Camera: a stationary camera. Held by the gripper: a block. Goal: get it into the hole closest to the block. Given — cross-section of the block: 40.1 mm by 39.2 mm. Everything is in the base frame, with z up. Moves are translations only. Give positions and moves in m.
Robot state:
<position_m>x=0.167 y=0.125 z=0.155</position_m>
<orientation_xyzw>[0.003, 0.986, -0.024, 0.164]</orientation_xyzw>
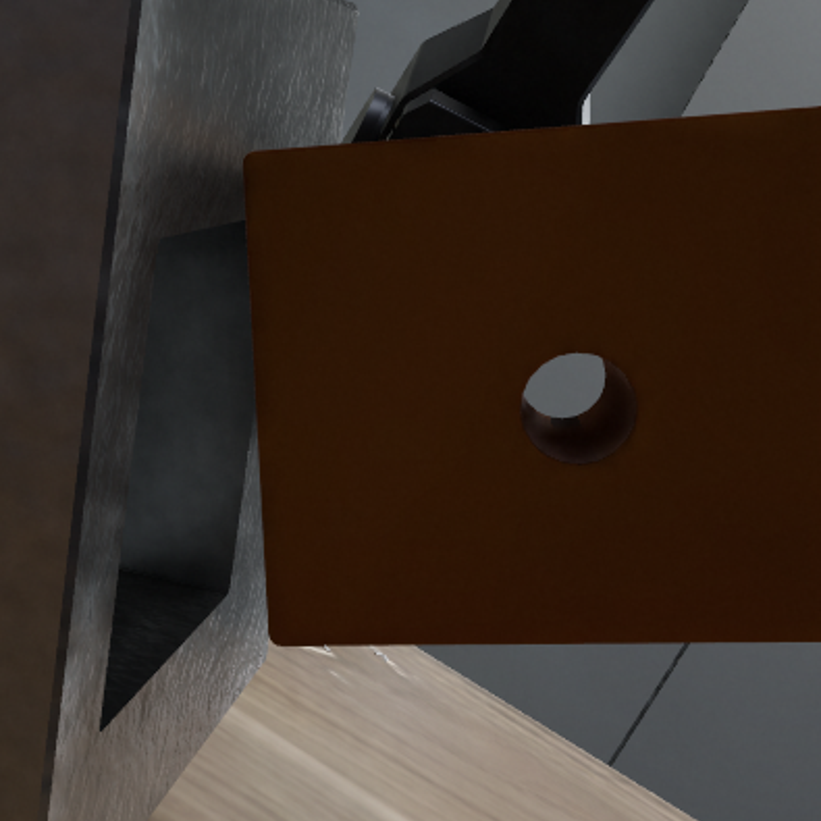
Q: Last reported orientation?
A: [0.003, 0.986, -0.024, 0.164]
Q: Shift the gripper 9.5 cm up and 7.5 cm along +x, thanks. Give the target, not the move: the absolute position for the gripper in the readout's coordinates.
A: x=0.242 y=0.125 z=0.250
